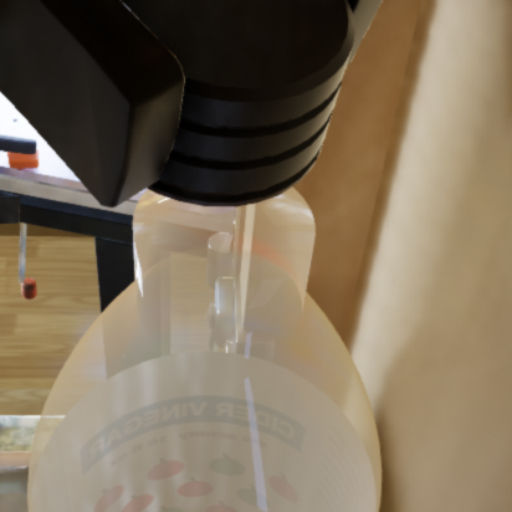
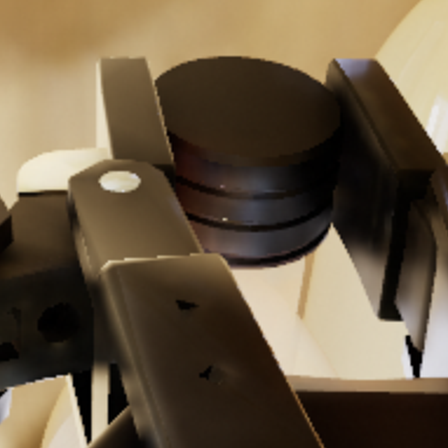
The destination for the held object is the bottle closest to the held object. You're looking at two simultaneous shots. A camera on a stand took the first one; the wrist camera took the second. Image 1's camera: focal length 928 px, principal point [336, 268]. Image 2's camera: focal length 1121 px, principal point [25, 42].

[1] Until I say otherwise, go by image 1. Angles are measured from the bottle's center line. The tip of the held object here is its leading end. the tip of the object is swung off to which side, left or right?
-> left
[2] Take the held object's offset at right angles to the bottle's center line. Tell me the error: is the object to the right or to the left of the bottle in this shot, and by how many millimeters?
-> To the left, 2.8 millimeters
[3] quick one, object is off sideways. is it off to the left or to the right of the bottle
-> to the left
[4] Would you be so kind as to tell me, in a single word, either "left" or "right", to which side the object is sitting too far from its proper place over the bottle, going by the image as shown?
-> left
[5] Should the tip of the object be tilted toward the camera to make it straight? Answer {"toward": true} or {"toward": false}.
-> {"toward": true}
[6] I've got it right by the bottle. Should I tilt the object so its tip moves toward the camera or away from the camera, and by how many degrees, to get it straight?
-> Tip toward the camera, 7°
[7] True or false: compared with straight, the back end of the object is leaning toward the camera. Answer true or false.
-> true
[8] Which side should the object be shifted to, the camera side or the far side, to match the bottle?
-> The camera side, 4.2 mm.
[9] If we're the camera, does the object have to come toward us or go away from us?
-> toward us
